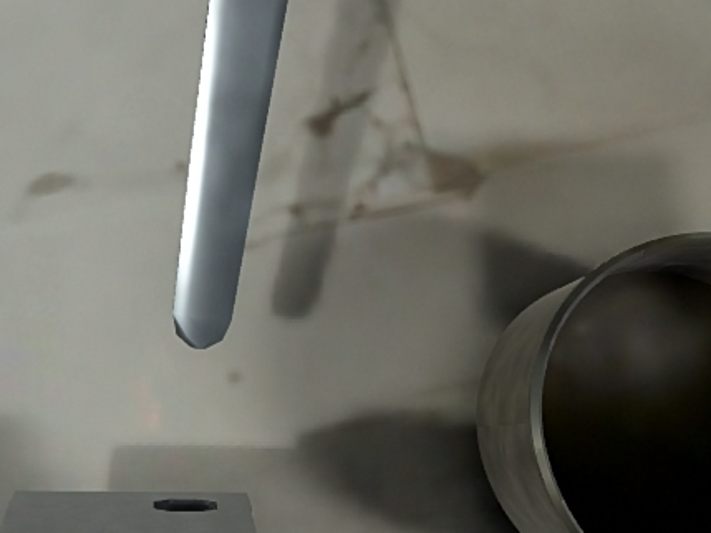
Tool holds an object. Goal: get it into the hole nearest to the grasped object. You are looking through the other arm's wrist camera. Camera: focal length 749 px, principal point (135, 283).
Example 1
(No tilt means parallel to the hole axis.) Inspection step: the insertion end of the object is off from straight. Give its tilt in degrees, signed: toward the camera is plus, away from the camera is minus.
6°

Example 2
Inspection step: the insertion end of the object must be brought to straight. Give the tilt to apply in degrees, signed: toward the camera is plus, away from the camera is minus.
-6°
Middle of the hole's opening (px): (185, 505)
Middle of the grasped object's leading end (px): (197, 346)

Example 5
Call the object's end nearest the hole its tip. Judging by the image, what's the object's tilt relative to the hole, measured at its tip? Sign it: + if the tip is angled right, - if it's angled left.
-8°
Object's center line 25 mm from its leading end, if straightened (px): (198, 216)
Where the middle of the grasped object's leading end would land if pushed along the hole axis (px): (196, 502)
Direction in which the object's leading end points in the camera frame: [-0.13, 0.98, 0.13]

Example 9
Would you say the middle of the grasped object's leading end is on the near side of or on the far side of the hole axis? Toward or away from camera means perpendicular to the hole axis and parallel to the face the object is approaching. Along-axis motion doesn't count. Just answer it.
Far side

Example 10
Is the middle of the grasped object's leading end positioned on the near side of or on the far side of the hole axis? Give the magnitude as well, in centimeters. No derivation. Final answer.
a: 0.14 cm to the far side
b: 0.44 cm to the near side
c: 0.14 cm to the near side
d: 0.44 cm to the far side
a
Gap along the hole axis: 3.26 cm
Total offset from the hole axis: 0.26 cm
